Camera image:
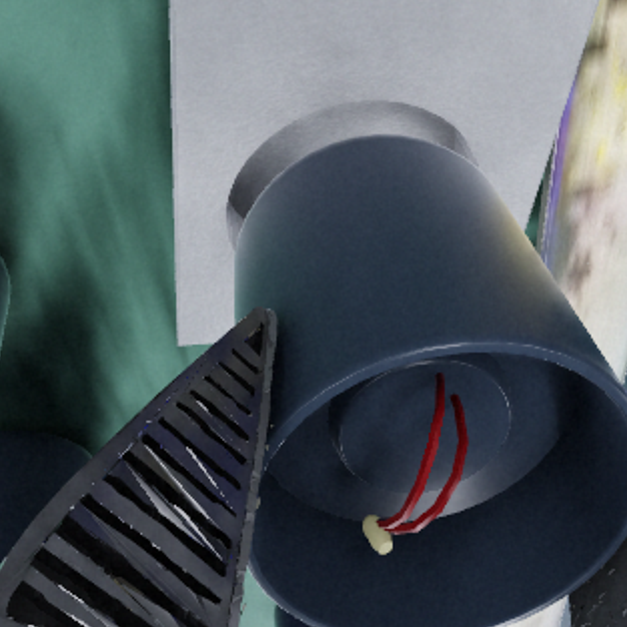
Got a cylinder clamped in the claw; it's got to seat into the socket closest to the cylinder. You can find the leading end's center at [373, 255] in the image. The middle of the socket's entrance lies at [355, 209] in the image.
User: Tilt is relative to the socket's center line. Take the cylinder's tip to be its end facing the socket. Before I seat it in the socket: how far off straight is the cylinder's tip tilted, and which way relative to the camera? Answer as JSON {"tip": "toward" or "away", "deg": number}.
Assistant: {"tip": "away", "deg": 12.1}

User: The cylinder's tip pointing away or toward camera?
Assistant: away

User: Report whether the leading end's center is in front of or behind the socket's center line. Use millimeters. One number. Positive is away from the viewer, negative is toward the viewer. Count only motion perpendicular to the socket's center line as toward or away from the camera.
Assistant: -6
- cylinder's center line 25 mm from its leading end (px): [393, 325]
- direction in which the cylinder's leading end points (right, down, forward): [-0.12, -0.42, 0.90]
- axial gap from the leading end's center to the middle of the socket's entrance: 23 mm
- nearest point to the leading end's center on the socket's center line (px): [376, 274]
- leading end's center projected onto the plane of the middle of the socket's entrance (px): [352, 190]
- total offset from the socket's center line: 6 mm
